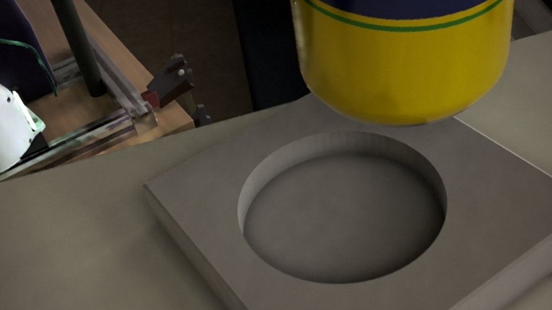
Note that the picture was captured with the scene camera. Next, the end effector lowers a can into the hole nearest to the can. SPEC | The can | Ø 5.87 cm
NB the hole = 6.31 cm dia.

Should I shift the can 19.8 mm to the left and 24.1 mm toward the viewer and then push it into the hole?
Yes. It's already straight, so go ahead.

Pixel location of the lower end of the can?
[400, 75]

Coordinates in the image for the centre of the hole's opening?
[339, 198]

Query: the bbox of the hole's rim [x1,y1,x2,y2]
[237, 130, 447, 283]

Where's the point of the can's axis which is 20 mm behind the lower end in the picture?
[399, 15]

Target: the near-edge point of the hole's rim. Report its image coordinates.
[339, 283]

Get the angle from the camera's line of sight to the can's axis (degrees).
55.0°

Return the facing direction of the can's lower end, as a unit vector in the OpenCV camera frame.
[0.16, 0.73, 0.66]

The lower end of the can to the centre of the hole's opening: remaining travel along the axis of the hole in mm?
27.1 mm

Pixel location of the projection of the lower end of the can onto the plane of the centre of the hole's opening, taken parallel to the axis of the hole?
[400, 142]
